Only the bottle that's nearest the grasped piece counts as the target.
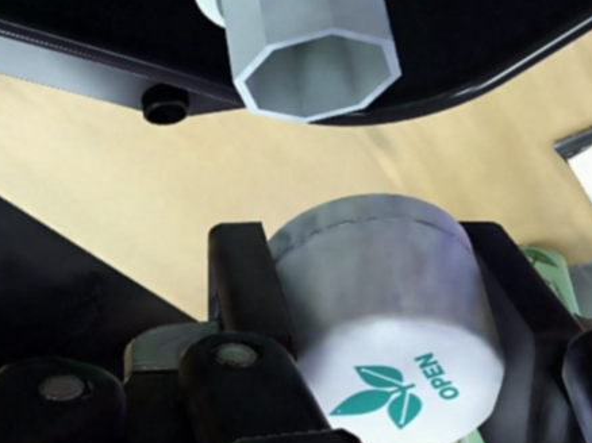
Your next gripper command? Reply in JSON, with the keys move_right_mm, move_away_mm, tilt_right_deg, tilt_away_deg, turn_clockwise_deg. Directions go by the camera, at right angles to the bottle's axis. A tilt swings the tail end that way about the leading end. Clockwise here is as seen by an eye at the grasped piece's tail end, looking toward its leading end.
{"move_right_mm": -0.9, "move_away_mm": -5.0, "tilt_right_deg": -1, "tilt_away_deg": 19, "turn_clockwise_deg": 0}
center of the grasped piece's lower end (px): (361, 270)
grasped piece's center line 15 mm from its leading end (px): (379, 358)
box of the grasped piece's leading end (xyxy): [253, 191, 471, 340]
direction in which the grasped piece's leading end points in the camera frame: [-0.01, -0.66, 0.75]
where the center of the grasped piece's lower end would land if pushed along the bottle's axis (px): (327, 95)
